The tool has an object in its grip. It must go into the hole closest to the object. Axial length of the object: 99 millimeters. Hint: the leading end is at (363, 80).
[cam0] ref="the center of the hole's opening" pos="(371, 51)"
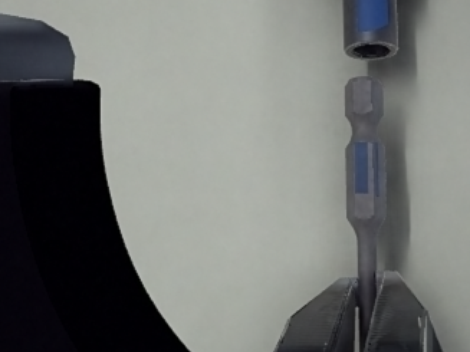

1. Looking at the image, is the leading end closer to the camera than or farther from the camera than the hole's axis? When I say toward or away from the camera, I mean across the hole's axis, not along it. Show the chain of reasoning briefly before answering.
Leading end at (363, 80), hole at (371, 51)
Gap along the axis ≈ 6.2 mm
Pushed straight in, it lands at (362, 48)
Its miss has a component of 3.4 px closer to the camera
Scale that way ≈ 1.86 px/mm
Offset = 3.4 / 1.86 = 1.8 mm
Answer: Closer
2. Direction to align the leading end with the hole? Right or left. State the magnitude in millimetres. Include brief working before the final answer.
Leading end at (363, 80), hole at (371, 51)
Gap along the axis ≈ 6.2 mm
Pushed straight in, it lands at (362, 48)
Its miss has a component of 8.6 px left
Scale that way ≈ 5.33 px/mm
Offset = 8.6 / 5.33 = 1.6 mm
Answer: Right, 1.6 mm
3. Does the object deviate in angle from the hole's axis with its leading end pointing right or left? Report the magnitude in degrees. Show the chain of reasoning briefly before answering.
Leading end at (363, 80)
30 mm back along its center line: (366, 244)
If it were straight, that would be at (368, 243)
The difference has a component of 1.7 px left
At about 5.72 px/mm, that's 1.7 / 5.72 = 0.3 mm
Its rear end leans asin(0.3 / 30) = 1° that way, so its leading end points right
Answer: Right, 1°
